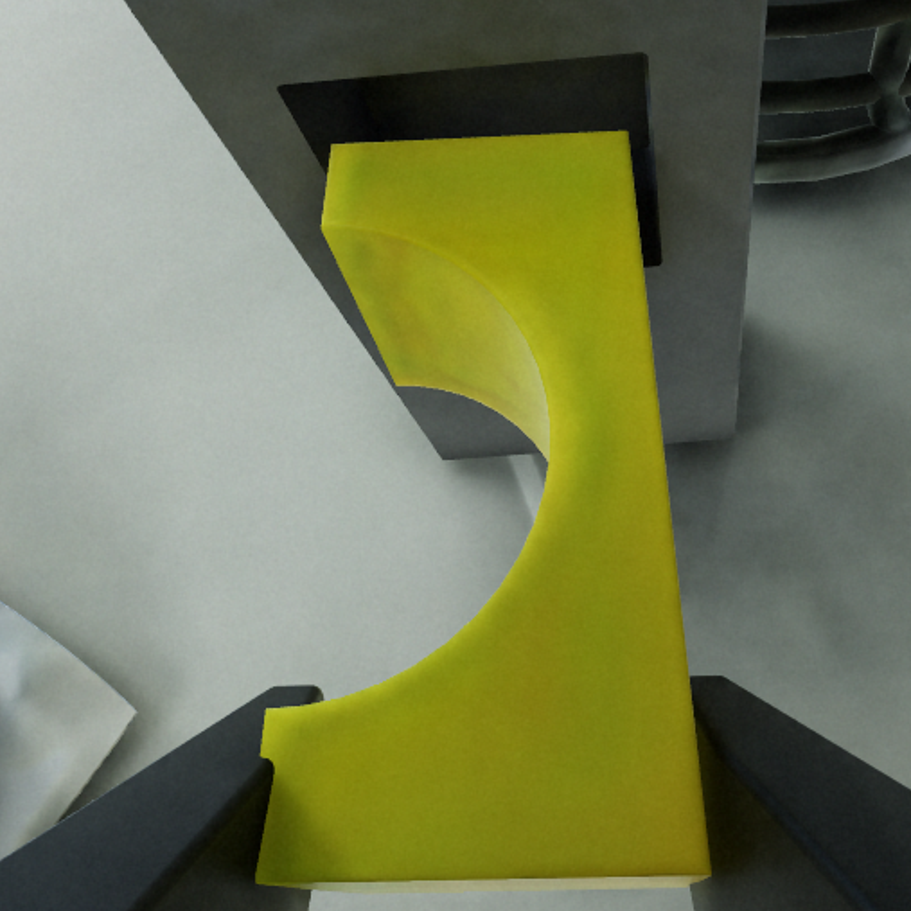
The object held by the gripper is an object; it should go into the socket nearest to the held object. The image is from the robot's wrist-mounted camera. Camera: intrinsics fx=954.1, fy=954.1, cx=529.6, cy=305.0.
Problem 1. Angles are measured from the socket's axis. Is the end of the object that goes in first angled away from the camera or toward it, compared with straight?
away

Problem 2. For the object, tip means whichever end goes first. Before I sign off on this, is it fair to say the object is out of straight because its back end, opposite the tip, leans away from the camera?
No

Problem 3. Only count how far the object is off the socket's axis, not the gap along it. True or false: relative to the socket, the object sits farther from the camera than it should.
True

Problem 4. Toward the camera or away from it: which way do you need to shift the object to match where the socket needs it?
Toward

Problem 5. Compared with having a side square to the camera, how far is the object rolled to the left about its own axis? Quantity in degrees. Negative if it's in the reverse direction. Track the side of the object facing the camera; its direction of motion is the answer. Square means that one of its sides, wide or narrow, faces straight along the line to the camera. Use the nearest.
+6.8

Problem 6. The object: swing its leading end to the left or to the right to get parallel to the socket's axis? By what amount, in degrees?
Left, 0.1 degrees

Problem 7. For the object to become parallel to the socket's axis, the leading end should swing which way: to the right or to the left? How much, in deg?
Left, 0.1 degrees

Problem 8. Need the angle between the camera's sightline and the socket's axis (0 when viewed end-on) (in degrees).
53.6 degrees

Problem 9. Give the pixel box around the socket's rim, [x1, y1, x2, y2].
[276, 39, 663, 292]

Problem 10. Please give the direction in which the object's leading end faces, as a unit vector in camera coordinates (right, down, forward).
[-0.02, -0.84, 0.54]

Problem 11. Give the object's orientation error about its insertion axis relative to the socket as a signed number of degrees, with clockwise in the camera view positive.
3.7°

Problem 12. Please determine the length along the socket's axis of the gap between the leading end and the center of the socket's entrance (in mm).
1.3 mm

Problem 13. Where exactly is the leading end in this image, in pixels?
[498, 231]

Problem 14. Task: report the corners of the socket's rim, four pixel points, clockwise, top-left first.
[276, 87], [646, 39], [663, 265], [392, 292]

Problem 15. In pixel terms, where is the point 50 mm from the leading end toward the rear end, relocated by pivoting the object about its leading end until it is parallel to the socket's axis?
[501, 729]

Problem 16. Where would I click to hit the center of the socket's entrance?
[496, 188]

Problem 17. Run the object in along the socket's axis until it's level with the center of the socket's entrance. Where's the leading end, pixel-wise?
[498, 220]

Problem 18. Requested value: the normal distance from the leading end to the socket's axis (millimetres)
6.0 mm
